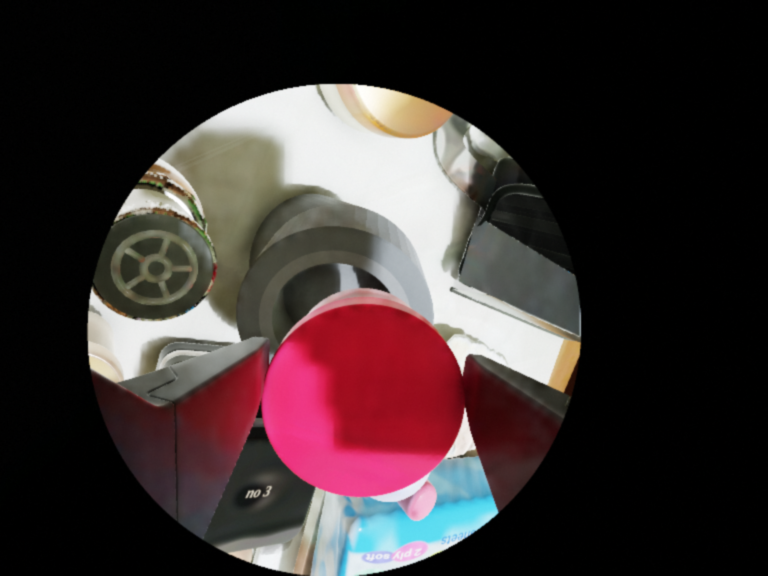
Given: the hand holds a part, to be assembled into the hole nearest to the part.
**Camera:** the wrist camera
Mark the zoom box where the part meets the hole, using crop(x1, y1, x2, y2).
crop(220, 210, 570, 560)
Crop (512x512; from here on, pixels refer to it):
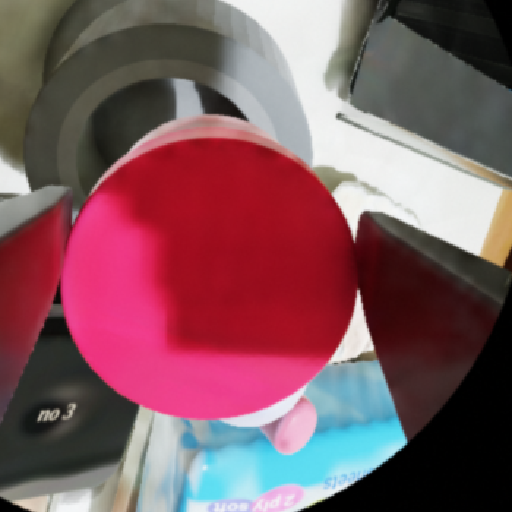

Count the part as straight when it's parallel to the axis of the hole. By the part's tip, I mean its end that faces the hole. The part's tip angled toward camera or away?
away

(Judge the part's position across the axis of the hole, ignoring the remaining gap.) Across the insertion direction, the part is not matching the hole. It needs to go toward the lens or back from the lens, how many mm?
Back from the lens, 2 mm.

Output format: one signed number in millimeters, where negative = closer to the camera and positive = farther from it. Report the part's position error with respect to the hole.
-2
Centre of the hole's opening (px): (169, 165)
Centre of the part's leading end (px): (208, 210)
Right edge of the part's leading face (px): (305, 218)
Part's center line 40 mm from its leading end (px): (211, 277)
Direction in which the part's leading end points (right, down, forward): [-0.06, -0.16, 0.98]
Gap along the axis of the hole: 27 mm
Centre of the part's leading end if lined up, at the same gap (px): (161, 214)
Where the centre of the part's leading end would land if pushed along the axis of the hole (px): (209, 161)
